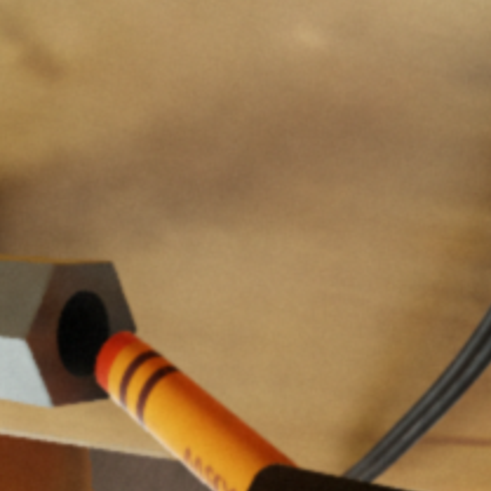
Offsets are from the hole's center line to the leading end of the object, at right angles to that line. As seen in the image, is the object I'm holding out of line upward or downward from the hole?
downward
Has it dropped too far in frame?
Yes
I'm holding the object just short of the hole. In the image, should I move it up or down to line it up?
up
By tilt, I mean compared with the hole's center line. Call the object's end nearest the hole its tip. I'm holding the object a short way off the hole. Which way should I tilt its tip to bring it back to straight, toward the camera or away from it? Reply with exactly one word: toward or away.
toward
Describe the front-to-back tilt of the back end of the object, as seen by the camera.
Leaning toward the camera
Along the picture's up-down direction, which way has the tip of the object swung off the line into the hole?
Upward
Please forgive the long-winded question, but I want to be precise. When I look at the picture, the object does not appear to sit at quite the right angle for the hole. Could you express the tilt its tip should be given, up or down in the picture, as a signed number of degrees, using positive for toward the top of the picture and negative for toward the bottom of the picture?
-20°
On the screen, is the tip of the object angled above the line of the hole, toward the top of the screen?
Yes
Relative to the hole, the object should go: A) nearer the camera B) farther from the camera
A
